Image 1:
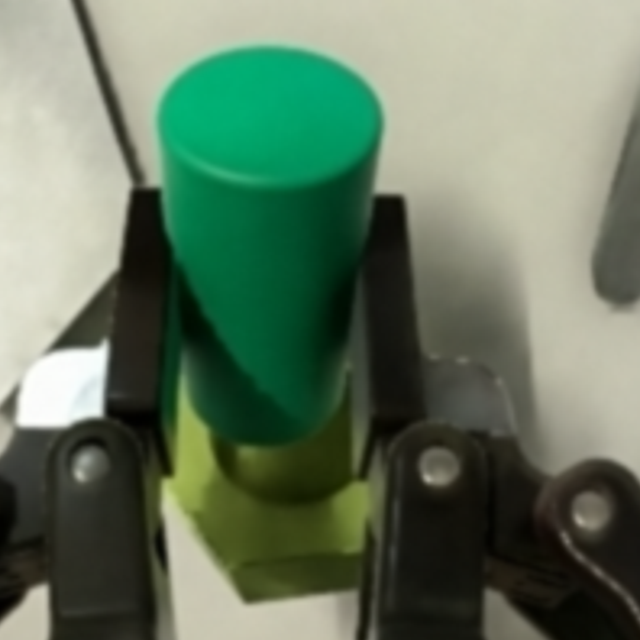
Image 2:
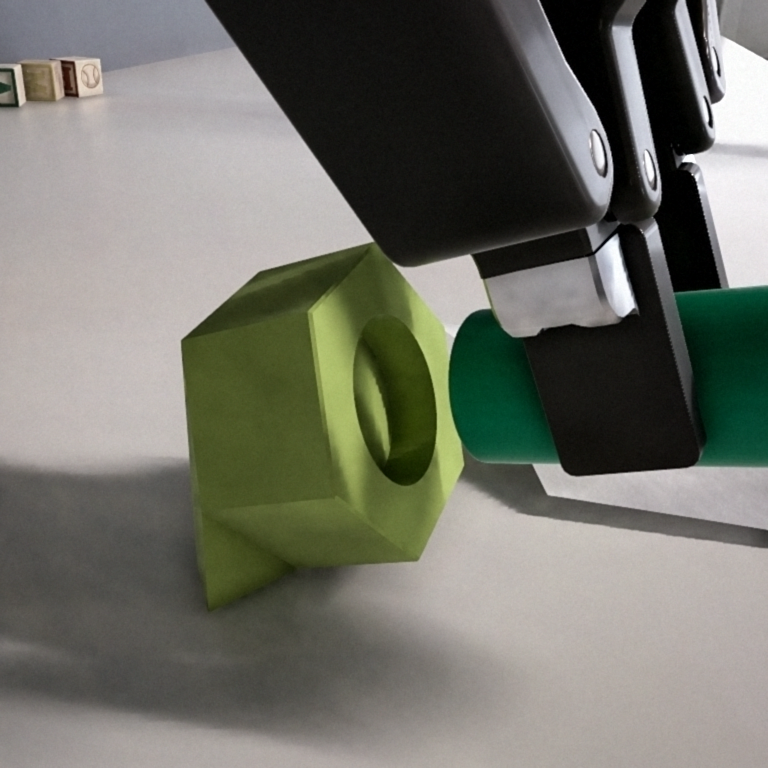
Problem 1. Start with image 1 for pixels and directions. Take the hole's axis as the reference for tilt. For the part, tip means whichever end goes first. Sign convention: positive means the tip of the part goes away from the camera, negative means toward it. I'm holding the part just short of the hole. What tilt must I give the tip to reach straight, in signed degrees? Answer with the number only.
4

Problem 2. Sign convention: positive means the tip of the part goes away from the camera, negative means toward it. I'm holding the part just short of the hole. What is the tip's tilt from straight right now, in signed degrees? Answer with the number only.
-4

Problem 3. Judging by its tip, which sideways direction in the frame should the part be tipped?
Right

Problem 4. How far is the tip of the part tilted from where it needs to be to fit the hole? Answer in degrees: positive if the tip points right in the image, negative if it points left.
-6°

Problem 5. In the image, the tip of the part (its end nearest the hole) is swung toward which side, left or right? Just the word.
left

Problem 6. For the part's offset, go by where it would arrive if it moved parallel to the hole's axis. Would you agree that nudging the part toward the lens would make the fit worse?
No

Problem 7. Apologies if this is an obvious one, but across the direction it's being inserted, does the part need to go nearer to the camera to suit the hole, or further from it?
nearer

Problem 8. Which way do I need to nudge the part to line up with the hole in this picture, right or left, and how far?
Right, 4.0 mm
